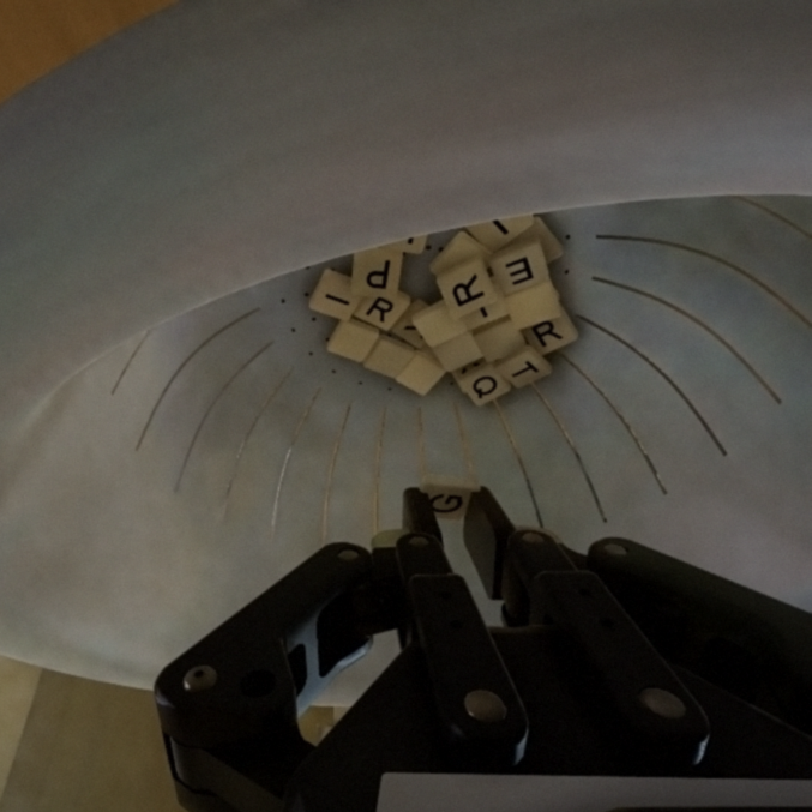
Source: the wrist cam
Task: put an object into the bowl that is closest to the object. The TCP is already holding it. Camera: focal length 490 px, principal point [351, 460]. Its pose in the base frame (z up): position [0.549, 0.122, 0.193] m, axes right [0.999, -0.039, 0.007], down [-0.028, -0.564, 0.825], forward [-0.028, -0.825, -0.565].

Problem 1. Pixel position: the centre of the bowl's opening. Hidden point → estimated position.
[442, 441]
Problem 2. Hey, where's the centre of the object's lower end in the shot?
[443, 492]
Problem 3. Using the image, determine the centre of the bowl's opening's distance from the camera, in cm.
17.0 cm
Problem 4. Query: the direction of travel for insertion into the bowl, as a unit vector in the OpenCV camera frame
[-0.01, -0.83, 0.56]
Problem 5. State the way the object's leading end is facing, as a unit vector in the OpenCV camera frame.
[-0.01, -0.76, 0.65]
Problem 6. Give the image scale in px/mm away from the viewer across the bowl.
1.7
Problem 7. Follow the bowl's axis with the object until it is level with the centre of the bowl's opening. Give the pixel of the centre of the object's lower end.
[439, 461]
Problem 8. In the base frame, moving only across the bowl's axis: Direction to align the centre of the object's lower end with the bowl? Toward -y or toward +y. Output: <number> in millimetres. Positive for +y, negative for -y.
+11.8
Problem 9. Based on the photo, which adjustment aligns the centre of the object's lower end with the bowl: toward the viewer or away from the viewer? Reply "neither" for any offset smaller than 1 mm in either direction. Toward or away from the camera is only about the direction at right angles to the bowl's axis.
Toward
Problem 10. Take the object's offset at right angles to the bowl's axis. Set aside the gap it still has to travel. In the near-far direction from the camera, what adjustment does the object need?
Move it nearer the camera.
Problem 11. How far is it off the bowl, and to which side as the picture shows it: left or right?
2.1 mm to the left
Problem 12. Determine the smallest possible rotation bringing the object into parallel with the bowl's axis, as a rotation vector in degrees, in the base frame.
[6, 0, 0]
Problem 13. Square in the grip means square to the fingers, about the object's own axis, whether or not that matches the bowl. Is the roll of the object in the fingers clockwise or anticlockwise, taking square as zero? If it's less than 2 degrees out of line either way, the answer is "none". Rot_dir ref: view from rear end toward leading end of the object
Clockwise
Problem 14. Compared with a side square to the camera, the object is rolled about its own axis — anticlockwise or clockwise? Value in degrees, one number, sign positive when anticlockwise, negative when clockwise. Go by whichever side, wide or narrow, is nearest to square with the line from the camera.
-25
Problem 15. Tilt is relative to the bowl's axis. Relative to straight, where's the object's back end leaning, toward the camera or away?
It's leaning toward the camera.
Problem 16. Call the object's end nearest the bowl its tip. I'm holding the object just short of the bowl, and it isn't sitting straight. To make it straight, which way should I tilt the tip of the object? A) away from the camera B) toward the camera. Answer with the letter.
B
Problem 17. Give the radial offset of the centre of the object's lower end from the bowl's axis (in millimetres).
11.8 mm
